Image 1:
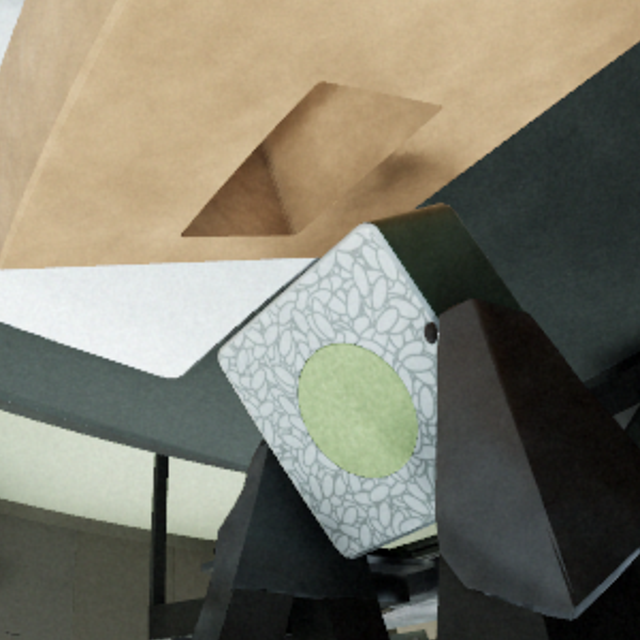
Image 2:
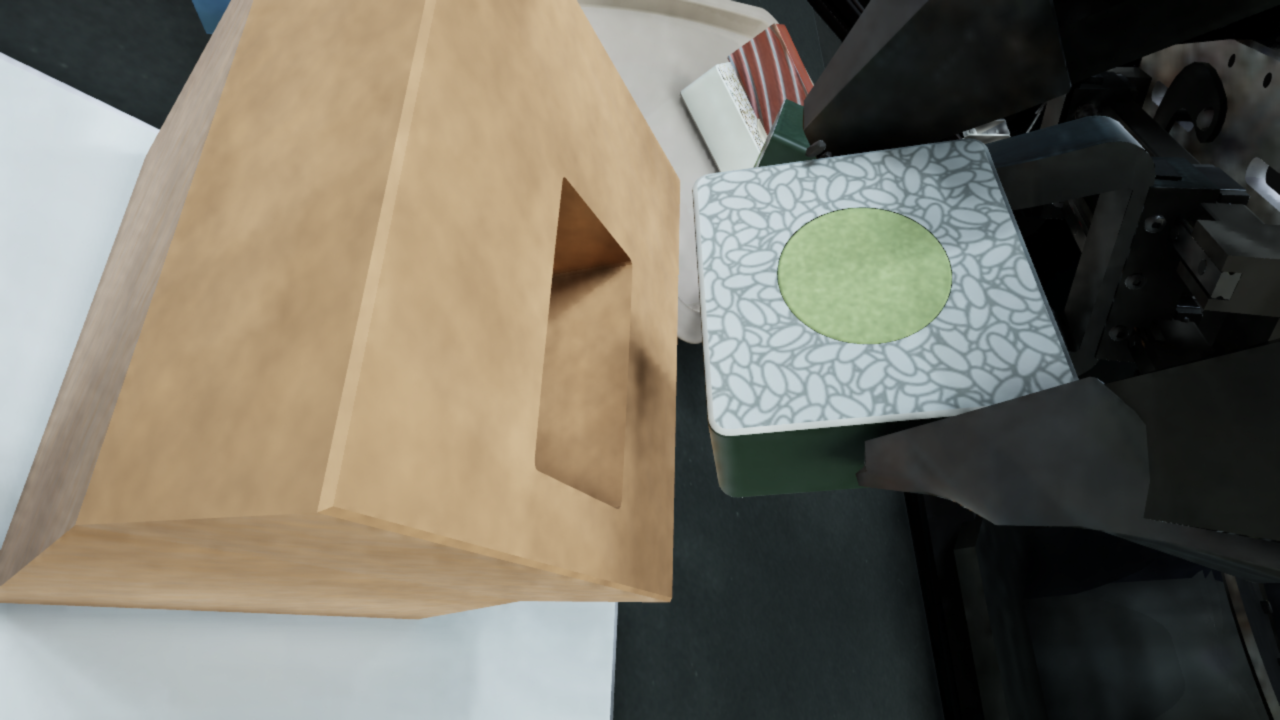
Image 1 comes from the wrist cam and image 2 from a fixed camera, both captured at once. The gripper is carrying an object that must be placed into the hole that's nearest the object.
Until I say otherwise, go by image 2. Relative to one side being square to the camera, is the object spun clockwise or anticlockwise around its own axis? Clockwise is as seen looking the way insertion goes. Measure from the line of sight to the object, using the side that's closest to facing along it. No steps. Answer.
Clockwise
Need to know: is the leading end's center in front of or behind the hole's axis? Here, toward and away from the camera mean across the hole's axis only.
In front
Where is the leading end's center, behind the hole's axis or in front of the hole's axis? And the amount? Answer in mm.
1.9 mm in front
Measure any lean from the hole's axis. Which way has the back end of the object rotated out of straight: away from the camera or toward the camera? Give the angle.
Away from the camera, 14°
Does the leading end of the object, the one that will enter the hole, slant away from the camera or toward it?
toward
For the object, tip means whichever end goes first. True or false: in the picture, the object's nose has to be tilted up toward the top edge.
False
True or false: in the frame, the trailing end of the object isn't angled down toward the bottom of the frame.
False
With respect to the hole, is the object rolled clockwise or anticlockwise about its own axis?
Clockwise
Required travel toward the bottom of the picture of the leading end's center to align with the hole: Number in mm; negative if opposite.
-0.7
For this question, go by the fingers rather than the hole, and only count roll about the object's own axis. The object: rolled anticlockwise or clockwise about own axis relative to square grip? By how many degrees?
5° clockwise
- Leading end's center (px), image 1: [325, 277]
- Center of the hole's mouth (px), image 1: [304, 173]
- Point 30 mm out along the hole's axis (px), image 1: [368, 357]
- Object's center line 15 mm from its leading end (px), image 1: [381, 365]
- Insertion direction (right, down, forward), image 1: [-0.34, -0.90, 0.29]
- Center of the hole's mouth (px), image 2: [592, 346]
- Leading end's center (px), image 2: [705, 336]
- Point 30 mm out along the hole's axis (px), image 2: [810, 316]
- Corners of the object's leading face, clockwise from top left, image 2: [690, 173], [703, 269], [719, 499], [708, 435]
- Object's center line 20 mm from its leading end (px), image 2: [866, 321]
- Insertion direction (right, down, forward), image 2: [-0.92, 0.12, 0.37]
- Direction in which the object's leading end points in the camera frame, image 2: [-0.99, 0.09, 0.13]
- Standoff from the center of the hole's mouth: 16.8 mm
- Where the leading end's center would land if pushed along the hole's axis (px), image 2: [587, 352]
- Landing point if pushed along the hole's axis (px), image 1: [292, 178]
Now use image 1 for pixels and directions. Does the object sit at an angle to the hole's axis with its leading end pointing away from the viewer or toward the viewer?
Toward
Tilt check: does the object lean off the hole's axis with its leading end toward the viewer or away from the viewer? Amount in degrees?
7° toward
